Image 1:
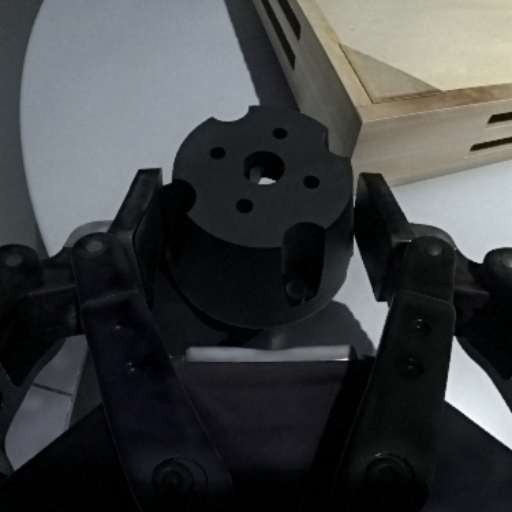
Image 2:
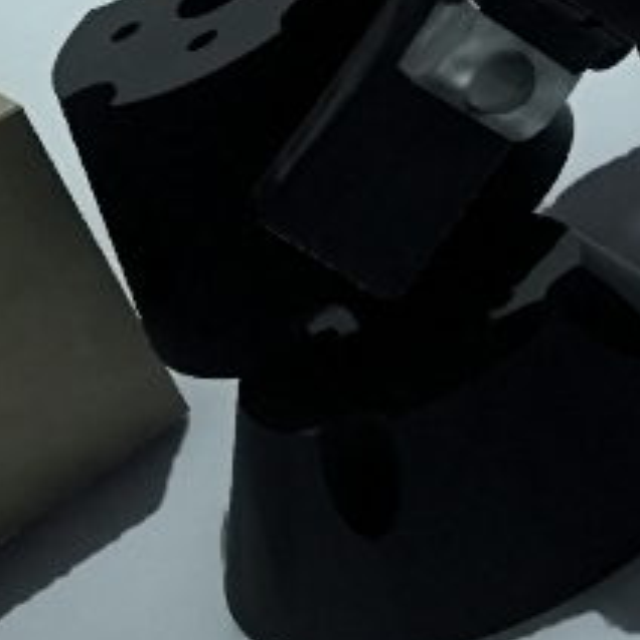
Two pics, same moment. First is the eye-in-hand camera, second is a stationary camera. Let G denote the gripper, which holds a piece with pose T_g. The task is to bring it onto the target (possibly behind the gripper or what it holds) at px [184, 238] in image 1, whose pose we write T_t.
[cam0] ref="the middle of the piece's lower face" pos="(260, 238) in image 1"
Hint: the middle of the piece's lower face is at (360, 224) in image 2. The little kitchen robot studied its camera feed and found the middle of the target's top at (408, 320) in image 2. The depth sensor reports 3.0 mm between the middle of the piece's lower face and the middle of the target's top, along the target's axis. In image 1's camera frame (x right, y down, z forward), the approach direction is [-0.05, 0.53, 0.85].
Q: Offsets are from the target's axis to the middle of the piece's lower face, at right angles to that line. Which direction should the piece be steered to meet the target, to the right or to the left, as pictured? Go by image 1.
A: It should be steered to the left.
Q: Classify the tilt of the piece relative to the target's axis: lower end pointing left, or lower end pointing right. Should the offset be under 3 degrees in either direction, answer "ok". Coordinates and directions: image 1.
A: ok
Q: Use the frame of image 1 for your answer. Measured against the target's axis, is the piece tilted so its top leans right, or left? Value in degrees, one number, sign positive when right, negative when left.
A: 1
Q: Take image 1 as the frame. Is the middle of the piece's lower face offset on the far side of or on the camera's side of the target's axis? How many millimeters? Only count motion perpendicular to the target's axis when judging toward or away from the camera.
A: camera's side, 6 mm
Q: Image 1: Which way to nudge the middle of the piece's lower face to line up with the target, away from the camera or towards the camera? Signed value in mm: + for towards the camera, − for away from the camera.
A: -6
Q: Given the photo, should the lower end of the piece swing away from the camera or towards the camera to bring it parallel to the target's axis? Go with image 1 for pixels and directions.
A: away
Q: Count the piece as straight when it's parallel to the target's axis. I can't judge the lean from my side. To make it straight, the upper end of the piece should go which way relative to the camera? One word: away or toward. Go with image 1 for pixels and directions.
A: toward
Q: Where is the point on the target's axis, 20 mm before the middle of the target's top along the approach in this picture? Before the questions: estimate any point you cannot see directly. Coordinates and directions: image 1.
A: (175, 209)
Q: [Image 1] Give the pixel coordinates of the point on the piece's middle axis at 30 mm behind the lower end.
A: (262, 184)
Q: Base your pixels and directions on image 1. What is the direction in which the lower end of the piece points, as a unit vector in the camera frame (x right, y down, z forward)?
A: [-0.06, 0.59, 0.81]
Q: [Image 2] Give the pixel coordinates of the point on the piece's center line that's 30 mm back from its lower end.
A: (244, 39)
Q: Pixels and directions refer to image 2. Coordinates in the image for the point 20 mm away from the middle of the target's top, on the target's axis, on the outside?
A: (340, 189)
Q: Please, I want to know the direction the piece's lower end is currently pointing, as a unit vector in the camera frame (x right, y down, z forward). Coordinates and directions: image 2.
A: [0.44, 0.75, 0.50]
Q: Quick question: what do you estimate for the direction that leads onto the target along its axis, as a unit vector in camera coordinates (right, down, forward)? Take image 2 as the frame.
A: [0.38, 0.78, 0.50]
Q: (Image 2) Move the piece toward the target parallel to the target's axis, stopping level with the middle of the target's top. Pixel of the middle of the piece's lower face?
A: (369, 243)
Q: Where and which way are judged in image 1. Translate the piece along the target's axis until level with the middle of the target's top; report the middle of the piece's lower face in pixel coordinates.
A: (259, 242)
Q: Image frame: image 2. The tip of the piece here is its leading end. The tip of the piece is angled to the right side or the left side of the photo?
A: It is angled to the right side.
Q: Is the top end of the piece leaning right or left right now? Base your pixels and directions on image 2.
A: Left
